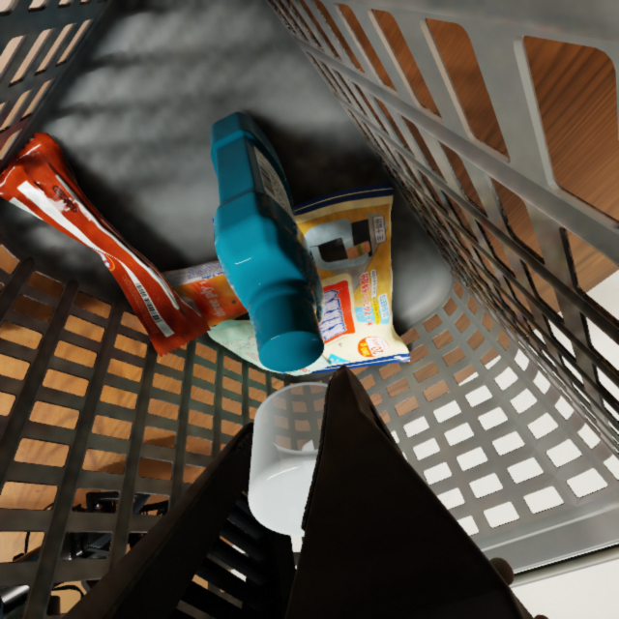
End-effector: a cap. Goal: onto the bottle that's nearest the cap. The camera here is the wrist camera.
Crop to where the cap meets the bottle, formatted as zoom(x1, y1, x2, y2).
zoom(100, 230, 370, 500)
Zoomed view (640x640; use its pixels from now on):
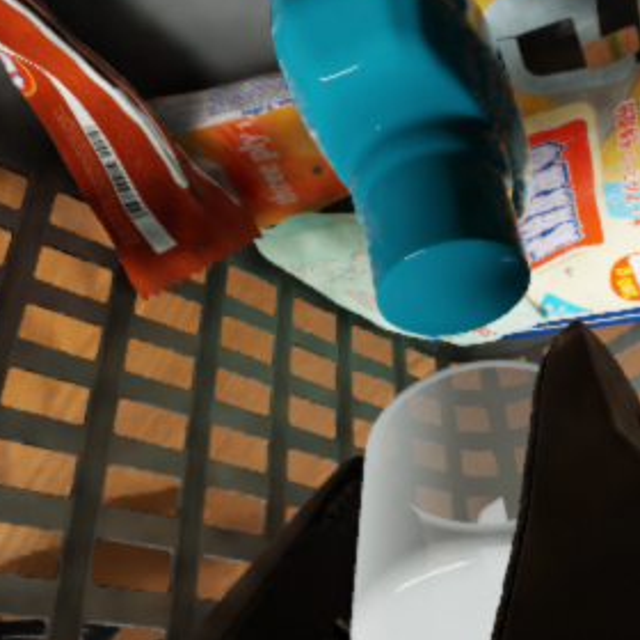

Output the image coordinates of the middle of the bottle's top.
(455, 295)

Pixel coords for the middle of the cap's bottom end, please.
(490, 450)

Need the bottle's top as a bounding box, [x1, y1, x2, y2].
[377, 244, 532, 341]

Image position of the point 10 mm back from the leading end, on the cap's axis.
(496, 513)

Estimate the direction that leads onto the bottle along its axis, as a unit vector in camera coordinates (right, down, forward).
[-0.20, -0.72, 0.66]

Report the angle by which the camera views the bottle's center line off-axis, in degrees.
55°

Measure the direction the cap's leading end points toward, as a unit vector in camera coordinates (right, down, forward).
[-0.08, -0.51, 0.86]

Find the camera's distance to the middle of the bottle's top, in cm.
13.6 cm

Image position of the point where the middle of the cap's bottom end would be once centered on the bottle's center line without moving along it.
(492, 468)

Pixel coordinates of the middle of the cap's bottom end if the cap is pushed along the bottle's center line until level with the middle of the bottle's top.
(452, 274)

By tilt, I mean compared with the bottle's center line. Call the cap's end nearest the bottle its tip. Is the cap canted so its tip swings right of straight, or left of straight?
Right

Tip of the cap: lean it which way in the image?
Left

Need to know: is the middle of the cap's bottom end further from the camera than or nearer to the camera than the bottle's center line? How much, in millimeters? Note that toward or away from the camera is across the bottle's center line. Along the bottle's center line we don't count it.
nearer, 5.8 mm

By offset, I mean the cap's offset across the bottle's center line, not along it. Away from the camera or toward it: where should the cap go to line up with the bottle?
Away from it

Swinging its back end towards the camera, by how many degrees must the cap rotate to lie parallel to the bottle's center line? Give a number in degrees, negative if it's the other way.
-17

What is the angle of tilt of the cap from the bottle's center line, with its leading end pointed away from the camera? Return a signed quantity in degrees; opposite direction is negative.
17
